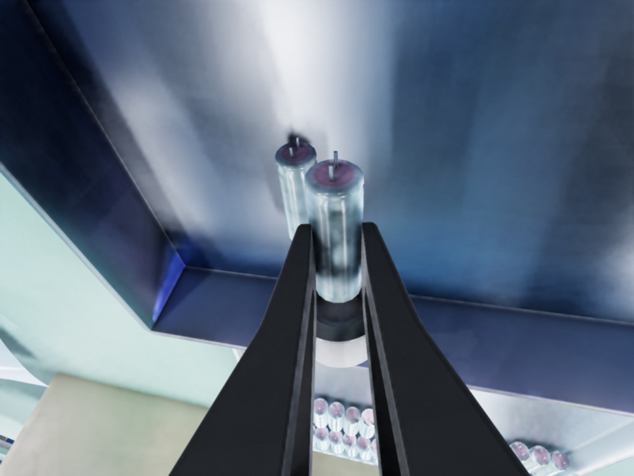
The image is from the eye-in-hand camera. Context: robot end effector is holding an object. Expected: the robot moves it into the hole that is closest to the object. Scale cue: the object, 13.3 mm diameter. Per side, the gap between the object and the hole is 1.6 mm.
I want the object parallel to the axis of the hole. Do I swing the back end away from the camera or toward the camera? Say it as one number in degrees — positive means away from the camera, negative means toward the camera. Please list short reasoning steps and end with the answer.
If it were straight, the object would be seen about 33° from end-on
It's seen about 38° from end-on
Its back end leans 38 - 33 = 5° away from the camera, so its leading end points toward the camera
So: -5
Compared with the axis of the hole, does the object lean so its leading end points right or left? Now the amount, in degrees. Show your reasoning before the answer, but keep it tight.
Leading end at [338, 286]
30 mm back along its center line: [335, 209]
If it were straight, that would be at [333, 217]
The difference has a component of 2.5 px right
At about 4.15 px/mm, that's 2.5 / 4.15 = 0.6 mm
Its back end leans asin(0.6 / 30) = 1° that way, so its leading end points left
So: Left, 1 degree
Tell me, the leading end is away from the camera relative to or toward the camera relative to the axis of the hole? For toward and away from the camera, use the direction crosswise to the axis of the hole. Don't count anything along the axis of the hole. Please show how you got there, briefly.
Leading end at [338, 286], hole at [338, 296]
Gap along the axis ≈ 2.6 mm
Pushed straight in, it lands at [338, 290]
Its miss has a component of 6.2 px away from the camera
Scale that way ≈ 2.87 px/mm
Offset = 6.2 / 2.87 = 2.2 mm
So: Away
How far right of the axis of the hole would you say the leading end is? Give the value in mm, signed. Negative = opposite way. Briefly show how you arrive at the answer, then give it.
Leading end at [338, 286], hole at [338, 296]
Gap along the axis ≈ 2.6 mm
Pushed straight in, it lands at [338, 290]
Its miss has a component of 0.9 px right
Scale that way ≈ 3.36 px/mm
Offset = 0.9 / 3.36 = 0.3 mm
So: 0.3
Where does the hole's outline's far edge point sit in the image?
[336, 273]
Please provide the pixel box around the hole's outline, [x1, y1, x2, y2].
[310, 273, 366, 322]
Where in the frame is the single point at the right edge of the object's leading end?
[361, 284]
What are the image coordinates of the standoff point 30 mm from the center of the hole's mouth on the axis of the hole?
[333, 230]
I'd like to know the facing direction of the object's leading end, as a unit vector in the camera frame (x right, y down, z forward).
[0.06, 0.70, 0.71]
